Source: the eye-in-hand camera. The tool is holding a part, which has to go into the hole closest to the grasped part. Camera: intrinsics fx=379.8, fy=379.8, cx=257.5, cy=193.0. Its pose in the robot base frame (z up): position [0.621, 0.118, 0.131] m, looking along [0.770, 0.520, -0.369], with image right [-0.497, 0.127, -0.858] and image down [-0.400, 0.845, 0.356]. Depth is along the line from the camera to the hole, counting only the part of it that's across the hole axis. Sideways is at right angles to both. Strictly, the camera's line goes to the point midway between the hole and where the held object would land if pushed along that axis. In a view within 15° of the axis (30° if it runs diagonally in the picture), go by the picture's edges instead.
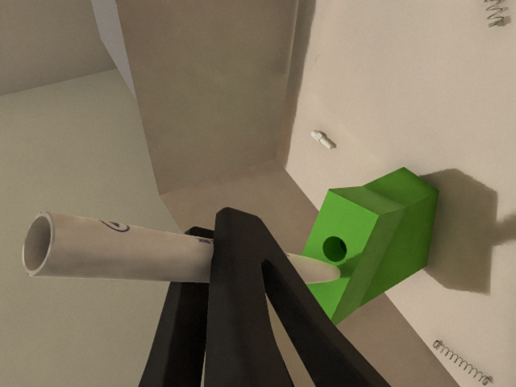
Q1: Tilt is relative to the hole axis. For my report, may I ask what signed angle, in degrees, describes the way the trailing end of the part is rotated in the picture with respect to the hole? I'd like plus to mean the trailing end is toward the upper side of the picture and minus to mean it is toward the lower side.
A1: +14°
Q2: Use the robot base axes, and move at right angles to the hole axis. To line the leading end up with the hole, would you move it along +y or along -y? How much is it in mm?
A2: -y, 7 mm
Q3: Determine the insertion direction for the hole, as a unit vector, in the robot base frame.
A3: [0.35, 0.46, -0.82]
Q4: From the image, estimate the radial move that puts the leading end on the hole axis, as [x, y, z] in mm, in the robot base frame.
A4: [4.1, -7.4, -2.4]
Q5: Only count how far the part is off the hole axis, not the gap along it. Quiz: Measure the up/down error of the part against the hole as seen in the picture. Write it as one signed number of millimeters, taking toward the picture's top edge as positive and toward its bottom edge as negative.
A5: -8 mm
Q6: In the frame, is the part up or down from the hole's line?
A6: It's down from the line in the frame.
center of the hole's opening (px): (334, 249)
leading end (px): (335, 273)
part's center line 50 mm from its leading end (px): (253, 265)
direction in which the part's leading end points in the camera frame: [0.60, 0.21, 0.77]
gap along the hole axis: 2 mm
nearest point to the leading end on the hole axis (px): (332, 249)
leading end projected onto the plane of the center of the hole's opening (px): (337, 272)
